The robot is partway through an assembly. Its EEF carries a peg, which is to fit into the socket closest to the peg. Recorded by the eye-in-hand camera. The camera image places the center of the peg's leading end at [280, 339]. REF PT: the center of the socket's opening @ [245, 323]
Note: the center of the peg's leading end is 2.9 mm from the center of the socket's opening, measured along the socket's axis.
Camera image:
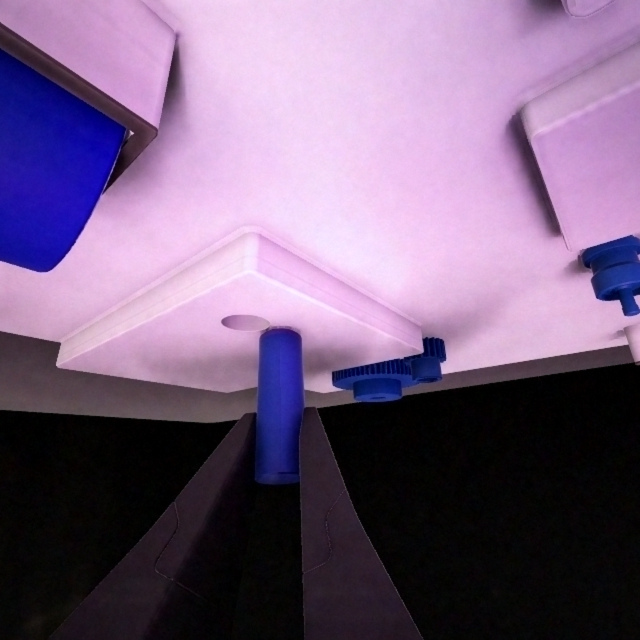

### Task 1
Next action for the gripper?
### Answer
Tilt the peg's tail end 13° away from the camera, pivoting on its leading end. Shift the peg 12.8 mm left and 7.4 mm towards the camera. Then guide it straight in.

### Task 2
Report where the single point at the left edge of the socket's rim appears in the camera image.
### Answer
[221, 322]

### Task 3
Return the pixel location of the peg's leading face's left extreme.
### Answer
[259, 338]

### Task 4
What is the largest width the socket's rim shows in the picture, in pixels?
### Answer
48

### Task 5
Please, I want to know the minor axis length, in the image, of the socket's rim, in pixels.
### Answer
16

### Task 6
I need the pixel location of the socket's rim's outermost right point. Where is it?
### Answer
[269, 324]

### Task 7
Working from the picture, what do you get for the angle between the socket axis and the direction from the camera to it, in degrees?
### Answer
70

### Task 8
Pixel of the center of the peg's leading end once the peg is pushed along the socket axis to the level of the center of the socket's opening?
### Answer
[280, 331]

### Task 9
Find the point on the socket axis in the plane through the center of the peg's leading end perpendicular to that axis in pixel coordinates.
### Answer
[245, 331]
